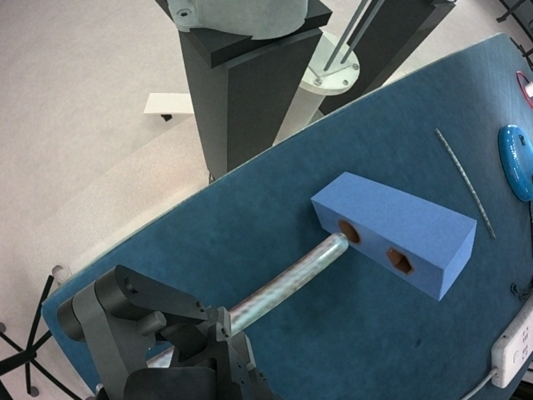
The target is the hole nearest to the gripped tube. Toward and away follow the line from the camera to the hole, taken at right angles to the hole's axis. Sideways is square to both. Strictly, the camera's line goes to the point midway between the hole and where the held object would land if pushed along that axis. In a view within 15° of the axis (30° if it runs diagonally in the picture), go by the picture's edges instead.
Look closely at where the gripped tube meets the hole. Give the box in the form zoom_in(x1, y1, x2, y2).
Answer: zoom_in(290, 190, 400, 300)
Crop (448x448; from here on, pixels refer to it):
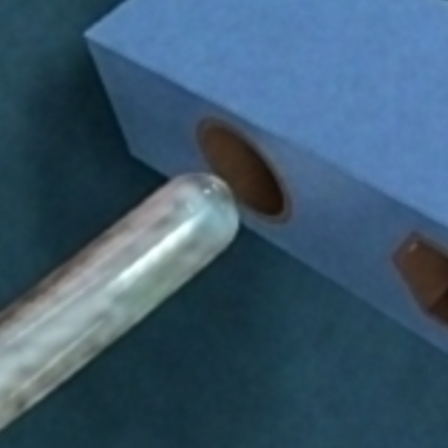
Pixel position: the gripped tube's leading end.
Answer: [225, 191]
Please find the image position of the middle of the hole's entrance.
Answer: [243, 171]
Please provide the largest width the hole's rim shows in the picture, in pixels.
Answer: 113 px
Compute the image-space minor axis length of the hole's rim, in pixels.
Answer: 45 px
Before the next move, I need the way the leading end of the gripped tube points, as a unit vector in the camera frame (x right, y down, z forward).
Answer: [0.80, -0.52, 0.29]
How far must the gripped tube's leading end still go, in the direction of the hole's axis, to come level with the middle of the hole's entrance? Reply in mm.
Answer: 6.2 mm
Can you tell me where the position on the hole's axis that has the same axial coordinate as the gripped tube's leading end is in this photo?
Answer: [219, 193]
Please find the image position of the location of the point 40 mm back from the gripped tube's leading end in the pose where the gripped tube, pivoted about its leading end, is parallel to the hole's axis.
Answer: [53, 336]
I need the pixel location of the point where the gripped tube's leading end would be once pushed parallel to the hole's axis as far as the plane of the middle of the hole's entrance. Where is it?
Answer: [249, 169]
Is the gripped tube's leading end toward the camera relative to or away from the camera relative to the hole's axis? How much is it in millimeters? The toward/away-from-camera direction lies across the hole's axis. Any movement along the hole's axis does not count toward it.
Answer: Toward, 3.0 mm
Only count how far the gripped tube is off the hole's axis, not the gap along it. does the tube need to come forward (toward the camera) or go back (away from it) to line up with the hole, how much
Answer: back, 3.0 mm
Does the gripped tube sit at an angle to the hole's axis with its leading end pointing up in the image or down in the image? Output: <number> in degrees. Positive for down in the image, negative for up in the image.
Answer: 1.3
